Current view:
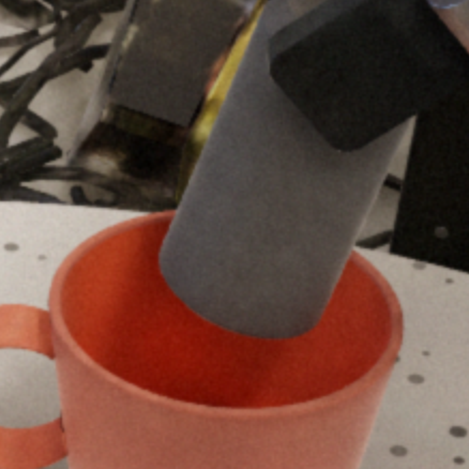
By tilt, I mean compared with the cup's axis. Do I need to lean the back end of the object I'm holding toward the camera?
Yes.

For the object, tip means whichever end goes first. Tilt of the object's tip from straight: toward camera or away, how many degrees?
Toward, 2°

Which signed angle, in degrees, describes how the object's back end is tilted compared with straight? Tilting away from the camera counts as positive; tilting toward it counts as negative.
+2°

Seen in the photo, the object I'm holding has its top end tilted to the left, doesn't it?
No

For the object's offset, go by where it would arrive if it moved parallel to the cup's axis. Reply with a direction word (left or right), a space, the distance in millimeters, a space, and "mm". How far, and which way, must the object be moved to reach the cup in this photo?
left 1.4 mm

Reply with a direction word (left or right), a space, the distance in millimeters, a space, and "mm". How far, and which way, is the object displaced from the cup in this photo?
right 1.4 mm

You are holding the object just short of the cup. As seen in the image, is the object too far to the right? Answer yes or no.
Yes

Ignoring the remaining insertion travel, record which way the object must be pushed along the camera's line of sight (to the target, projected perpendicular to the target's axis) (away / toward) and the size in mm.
Away, 1.8 mm

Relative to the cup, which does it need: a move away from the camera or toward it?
away
